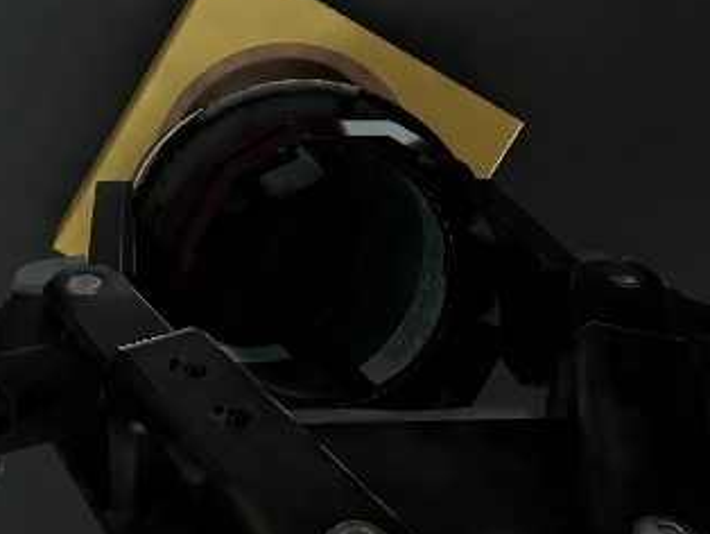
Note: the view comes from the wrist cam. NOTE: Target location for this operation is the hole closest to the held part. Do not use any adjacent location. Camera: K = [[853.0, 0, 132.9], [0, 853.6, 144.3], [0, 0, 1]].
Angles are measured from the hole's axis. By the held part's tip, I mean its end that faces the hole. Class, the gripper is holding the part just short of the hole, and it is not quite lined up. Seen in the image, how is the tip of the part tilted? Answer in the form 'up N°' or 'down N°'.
down 8°
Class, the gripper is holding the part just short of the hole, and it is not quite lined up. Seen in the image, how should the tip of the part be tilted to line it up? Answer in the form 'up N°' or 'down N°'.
up 8°
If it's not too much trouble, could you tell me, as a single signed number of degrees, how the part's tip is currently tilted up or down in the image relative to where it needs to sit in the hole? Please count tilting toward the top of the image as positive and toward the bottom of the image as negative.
-8°
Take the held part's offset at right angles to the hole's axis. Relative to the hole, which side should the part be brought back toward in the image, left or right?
Right
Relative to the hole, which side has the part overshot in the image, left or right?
Left
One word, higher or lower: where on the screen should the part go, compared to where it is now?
higher
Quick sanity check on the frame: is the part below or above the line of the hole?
Below
